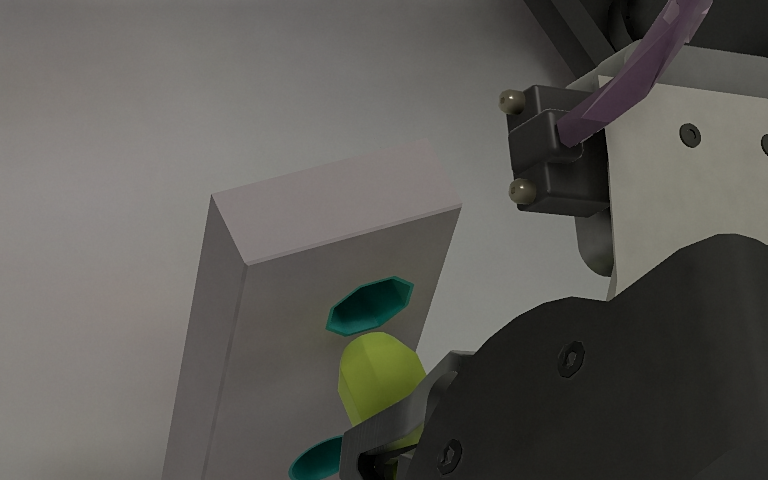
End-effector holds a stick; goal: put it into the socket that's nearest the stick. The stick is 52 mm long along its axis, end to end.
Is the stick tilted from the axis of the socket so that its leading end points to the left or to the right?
right
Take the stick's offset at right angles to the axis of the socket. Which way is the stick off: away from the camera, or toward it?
away
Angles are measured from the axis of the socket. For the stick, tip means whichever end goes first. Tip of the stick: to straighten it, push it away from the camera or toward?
Toward
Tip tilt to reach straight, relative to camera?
11° toward the camera.
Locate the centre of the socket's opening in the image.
[369, 306]
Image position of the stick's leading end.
[367, 350]
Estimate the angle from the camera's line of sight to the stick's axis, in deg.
53
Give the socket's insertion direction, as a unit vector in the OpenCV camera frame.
[-0.41, -0.78, 0.48]
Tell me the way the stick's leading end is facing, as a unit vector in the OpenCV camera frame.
[-0.32, -0.70, 0.64]
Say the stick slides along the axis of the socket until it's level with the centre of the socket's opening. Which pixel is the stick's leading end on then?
[359, 333]
